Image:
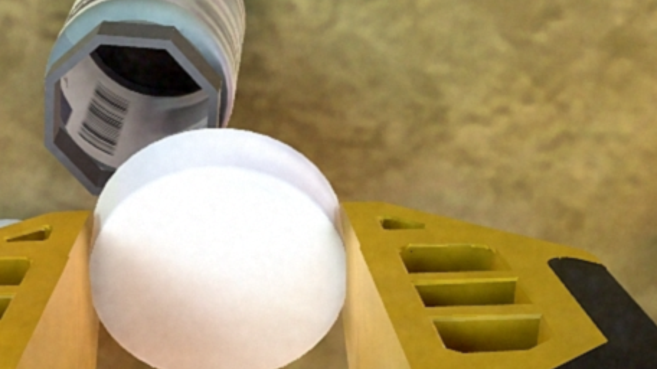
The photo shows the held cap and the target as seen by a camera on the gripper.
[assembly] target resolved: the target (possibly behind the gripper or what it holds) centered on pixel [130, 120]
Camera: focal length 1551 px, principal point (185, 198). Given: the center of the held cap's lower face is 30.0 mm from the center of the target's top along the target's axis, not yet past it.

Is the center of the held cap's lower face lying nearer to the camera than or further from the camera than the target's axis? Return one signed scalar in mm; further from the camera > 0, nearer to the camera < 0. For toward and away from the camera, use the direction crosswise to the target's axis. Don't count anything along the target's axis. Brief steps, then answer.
Leading end at (217, 234), target at (130, 120)
Gap along the axis ≈ 30.0 mm
Pushed straight on, it lands at (230, 146)
Its miss has a component of 3.6 px further from the camera
Scale that way ≈ 6.19 px/mm
Offset = 3.6 / 6.19 = 0.6 mm
Answer: +0.6

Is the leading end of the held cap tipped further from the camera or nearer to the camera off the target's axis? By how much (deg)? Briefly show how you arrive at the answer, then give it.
Leading end at (217, 234)
10 mm back along its center line: (218, 279)
If it were straight, that would be at (212, 269)
The difference has a component of 9.1 px further from the camera
At about 7.03 px/mm, that's 9.1 / 7.03 = 1.3 mm
Its tail end leans asin(1.3 / 10) = 7° that way, so its leading end points nearer to the camera
Answer: nearer, 7°

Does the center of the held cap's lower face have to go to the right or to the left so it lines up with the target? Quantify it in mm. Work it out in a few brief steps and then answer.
Leading end at (217, 234), target at (130, 120)
Gap along the axis ≈ 30.0 mm
Pushed straight on, it lands at (230, 146)
Its miss has a component of 103.2 px to the right
Scale that way ≈ 6.71 px/mm
Offset = 103.2 / 6.71 = 15.4 mm
Answer: left, 15.4 mm
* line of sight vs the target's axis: 23°
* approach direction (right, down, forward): [0.08, -0.42, 0.90]
